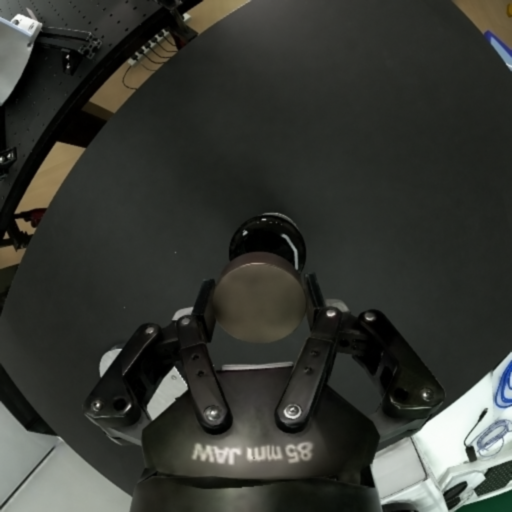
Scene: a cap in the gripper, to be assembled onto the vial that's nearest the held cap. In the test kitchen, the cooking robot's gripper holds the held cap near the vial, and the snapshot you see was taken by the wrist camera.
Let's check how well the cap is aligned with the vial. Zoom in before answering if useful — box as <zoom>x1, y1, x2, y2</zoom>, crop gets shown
<zoom>160, 190, 310, 340</zoom>
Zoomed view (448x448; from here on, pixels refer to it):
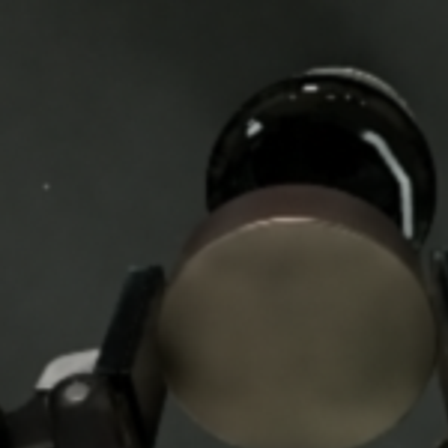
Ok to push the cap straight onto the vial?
Not yet. Swing the cap's tail end 4.4° left and 11.0° up in the image, pivoting on its leading end. Move the cap 0.0009 m right and 0.0143 m up in the image. Then slide it straight on.
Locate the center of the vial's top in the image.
[312, 213]
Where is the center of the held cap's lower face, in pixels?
[297, 304]
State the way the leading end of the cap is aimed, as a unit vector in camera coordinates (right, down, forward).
[0.03, -0.37, 0.93]
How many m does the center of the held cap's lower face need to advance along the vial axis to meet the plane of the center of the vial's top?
Hard to tell when looking along the axis: roughly 0.0230 to 0.0420 m. A look from the side would help.
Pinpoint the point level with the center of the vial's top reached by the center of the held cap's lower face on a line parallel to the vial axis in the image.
[308, 271]
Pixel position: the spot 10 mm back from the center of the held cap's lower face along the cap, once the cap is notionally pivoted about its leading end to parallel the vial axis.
[293, 320]
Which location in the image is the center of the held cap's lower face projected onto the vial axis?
[302, 238]
